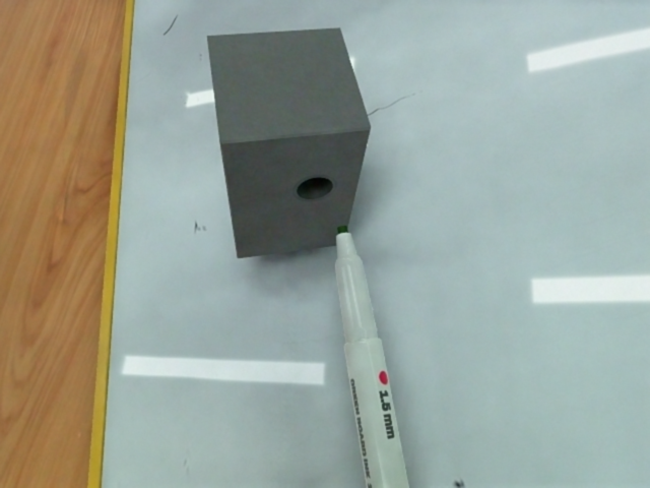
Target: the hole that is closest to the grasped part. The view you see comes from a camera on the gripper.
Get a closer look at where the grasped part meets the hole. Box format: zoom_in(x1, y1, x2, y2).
zoom_in(250, 130, 460, 340)
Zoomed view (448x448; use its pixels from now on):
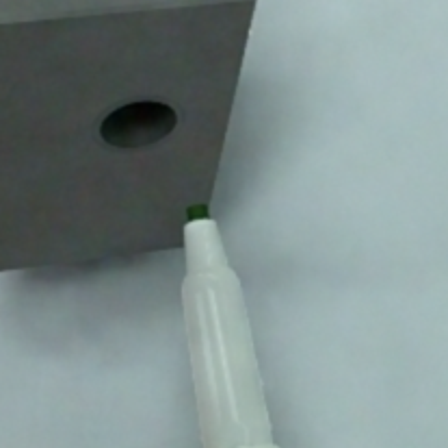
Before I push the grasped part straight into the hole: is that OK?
Not yet. Tilt the grasped part's tail end 3° to the right and 7° nearer to the camera, pivoting on its leading end. Shift the grasped part 5 mm to the left and 2 mm nearer to the camera. Then slide it straight in.
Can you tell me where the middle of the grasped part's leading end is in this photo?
(196, 208)
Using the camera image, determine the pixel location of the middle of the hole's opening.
(138, 125)
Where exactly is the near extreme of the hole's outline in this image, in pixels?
(132, 102)
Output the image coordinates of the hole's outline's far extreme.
(144, 146)
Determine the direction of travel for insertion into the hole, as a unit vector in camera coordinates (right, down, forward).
[-0.19, -0.86, 0.47]
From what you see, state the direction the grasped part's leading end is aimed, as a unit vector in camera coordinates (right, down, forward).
[-0.15, -0.92, 0.35]
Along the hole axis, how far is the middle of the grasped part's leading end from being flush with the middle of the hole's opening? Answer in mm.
14 mm
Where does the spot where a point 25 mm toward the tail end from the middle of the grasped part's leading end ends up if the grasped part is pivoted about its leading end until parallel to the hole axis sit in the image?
(239, 383)
